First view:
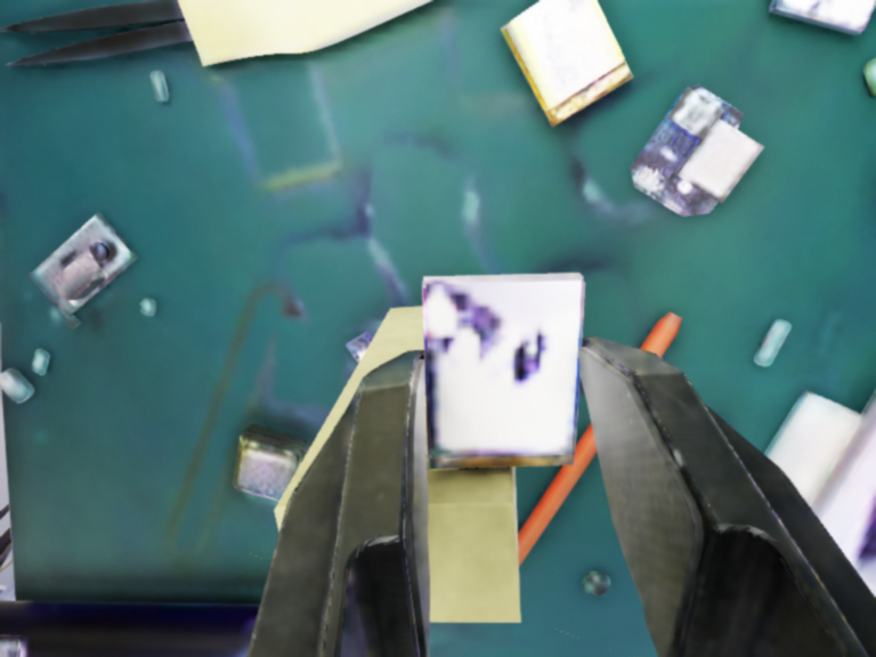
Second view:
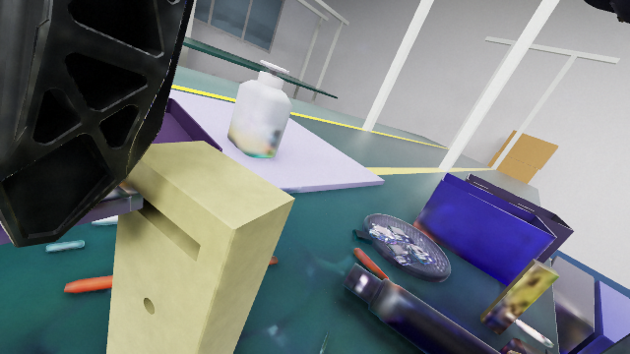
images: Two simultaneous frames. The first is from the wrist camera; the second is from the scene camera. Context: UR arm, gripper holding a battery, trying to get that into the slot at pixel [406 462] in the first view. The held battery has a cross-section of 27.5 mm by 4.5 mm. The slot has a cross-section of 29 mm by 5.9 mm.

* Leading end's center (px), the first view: (500, 462)
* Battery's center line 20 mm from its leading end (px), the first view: (501, 364)
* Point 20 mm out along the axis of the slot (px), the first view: (394, 371)
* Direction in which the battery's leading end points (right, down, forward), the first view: [0.02, 0.95, 0.32]
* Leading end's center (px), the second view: (118, 182)
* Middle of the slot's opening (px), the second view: (163, 223)
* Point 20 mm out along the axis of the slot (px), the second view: (65, 258)
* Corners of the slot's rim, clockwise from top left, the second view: (133, 189), (200, 245), (196, 262), (131, 205)
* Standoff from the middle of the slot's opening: 1.7 mm
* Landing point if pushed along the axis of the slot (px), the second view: (124, 180)
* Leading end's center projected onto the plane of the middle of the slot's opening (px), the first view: (500, 469)
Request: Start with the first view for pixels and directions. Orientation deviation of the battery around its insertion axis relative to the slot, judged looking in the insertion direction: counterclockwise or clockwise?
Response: counterclockwise
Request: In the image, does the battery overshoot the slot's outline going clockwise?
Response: No.
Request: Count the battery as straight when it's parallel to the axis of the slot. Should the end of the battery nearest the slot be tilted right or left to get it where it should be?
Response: right
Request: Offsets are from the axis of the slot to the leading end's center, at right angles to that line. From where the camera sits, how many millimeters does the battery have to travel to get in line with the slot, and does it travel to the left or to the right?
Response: 18.2 mm, to the left
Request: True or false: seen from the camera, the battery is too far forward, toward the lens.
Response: True
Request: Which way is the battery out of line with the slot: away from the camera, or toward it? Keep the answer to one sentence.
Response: It is out of line toward the camera.
